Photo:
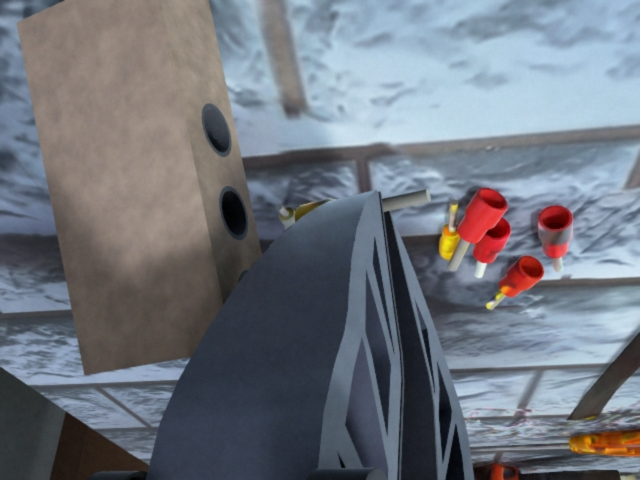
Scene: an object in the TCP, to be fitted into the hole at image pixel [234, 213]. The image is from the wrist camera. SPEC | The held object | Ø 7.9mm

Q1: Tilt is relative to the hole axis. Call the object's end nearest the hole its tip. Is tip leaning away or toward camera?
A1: away
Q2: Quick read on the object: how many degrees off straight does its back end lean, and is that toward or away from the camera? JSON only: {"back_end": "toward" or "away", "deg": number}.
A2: {"back_end": "toward", "deg": 7}
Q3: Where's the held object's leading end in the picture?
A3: (304, 224)
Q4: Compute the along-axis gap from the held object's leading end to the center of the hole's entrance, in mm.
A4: 11 mm
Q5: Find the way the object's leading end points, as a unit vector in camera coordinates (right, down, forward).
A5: [-0.87, 0.20, 0.45]
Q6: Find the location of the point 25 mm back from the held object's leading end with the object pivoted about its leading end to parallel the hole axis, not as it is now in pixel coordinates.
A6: (419, 195)
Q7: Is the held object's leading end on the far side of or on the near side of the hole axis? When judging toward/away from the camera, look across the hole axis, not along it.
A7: far side
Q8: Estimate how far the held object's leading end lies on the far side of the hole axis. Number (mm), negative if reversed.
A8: 9
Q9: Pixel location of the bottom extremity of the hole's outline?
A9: (240, 235)
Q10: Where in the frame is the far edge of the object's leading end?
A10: (312, 221)
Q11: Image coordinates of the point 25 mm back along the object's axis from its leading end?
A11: (415, 196)
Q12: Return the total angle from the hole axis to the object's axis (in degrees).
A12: 7°
